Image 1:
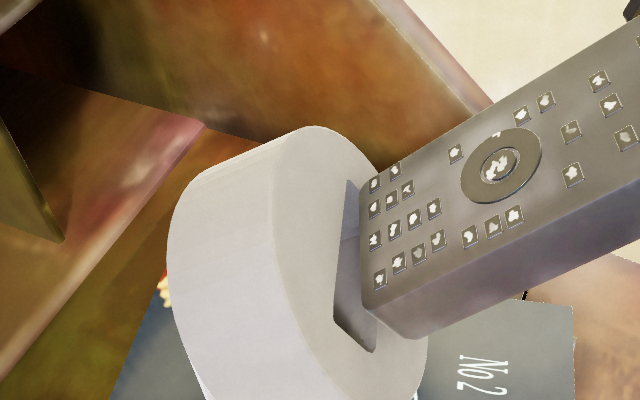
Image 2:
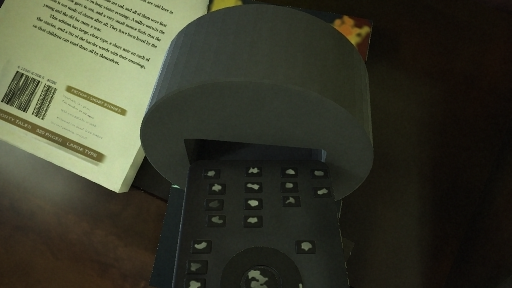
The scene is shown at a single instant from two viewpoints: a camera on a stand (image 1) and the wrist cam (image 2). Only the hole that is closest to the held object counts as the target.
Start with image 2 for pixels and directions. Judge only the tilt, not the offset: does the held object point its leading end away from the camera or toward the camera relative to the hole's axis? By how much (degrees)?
Away, 7.9 degrees

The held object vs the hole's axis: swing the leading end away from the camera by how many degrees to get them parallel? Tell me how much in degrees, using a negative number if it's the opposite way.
-7.9

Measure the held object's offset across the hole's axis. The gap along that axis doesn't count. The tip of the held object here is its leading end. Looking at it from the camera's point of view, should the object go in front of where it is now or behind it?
front

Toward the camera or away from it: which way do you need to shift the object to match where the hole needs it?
Toward

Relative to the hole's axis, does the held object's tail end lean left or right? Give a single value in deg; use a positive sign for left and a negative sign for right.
-6.1

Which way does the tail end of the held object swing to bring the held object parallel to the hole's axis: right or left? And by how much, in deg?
Left, 6.1 degrees

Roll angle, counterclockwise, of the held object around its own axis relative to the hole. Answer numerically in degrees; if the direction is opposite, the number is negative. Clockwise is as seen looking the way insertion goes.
-0.4

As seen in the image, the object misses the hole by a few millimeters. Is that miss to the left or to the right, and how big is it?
To the right, 2.6 mm

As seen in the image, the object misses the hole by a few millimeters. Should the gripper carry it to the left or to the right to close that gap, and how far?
To the left, 2.6 mm
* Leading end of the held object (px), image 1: (379, 262)
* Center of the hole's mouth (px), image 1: (360, 263)
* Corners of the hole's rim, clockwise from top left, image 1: (347, 176), (383, 218), (375, 359), (331, 319)
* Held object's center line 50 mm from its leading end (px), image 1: (508, 193)
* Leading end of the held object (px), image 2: (258, 175)
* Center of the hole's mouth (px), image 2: (254, 160)
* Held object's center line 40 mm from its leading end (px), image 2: (259, 261)
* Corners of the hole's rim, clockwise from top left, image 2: (182, 137), (327, 149), (319, 182), (191, 170)
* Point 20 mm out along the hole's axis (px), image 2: (248, 202)
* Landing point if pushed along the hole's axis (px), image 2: (259, 167)
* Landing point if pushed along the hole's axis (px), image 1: (368, 265)
